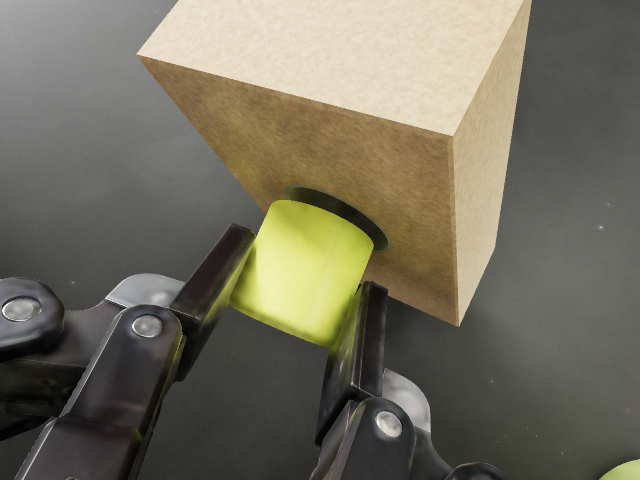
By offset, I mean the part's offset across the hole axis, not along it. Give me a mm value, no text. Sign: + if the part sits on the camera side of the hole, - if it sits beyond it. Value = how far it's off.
1.5

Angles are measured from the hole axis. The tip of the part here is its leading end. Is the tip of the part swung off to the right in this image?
No.

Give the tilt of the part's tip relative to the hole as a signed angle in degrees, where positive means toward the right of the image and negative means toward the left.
-7°

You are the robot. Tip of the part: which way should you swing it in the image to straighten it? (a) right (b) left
a

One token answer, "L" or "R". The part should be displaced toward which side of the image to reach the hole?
R

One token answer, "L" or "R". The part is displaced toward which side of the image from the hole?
L

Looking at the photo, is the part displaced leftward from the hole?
Yes
